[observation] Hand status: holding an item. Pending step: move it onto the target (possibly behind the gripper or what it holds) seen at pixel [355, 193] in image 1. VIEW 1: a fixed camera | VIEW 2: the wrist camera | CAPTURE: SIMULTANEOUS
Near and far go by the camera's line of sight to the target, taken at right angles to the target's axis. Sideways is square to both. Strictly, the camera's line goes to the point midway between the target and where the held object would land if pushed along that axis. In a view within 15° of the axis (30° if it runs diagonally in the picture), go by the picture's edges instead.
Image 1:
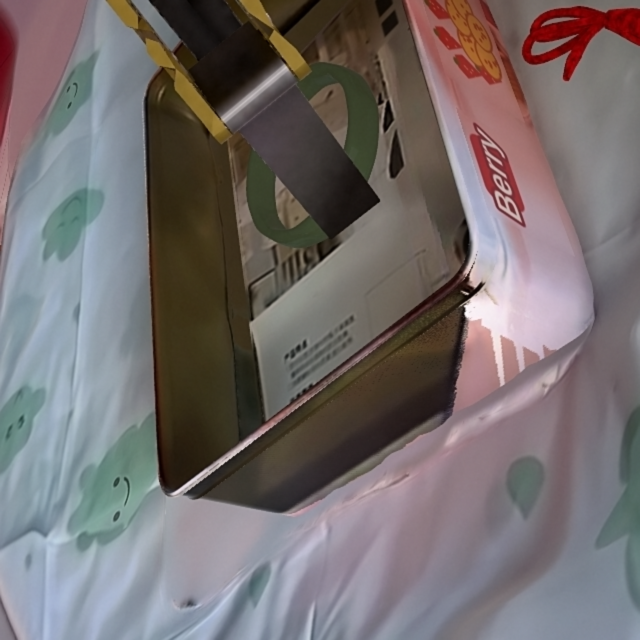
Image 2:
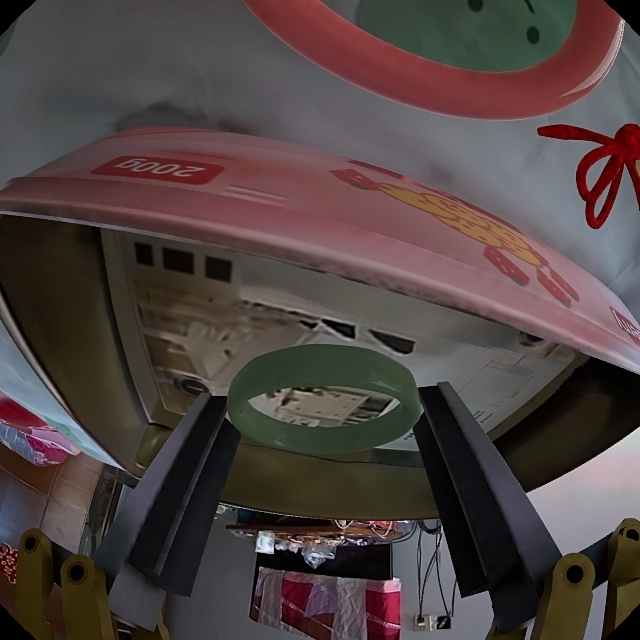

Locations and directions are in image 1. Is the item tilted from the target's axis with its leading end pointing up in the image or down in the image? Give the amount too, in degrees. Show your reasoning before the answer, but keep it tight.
Leading end at (322, 160)
10 mm back along its center line: (300, 152)
If it were straight, that would be at (301, 150)
The difference has a component of 2.3 px down in the image
At about 2.72 px/mm, that's 2.3 / 2.72 = 0.8 mm
Its back end leans asin(0.8 / 10) = 5° that way, so its leading end points up in the image
So: up, 5°
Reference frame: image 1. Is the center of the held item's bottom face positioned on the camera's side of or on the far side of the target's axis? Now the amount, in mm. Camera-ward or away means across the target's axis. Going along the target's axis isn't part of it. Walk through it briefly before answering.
Image 1: leading end at (322, 160), target at (355, 193)
Image 2: leading end at (324, 397), target at (371, 378)
Let g be the gap along the axis, d the offset away from image 1's camera, and s the offset downward in image 1
s ≈ -5.7 mm
In image 1 it looks 16.8 mm out along the axis: 0.82 g + 0.57 d + 0.01 s = 16.8
In image 2 it looks -18.2 mm across the axis (right is positive): -0.98 d + 0.18 s = -18.2
Solving: g = 8.4 mm, d = 17.5 mm
So: far side, 17.5 mm
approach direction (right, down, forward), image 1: [0.76, 0.28, 0.58]
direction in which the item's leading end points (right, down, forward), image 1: [0.79, 0.20, 0.58]
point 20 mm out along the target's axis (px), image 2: (374, 424)
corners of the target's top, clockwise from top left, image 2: (114, 140), (620, 308), (455, 454), (164, 409)
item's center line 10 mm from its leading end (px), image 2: (324, 421)
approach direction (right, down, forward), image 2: [0.05, -0.69, 0.73]
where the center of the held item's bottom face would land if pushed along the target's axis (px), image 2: (324, 378)
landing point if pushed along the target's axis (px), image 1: (338, 168)
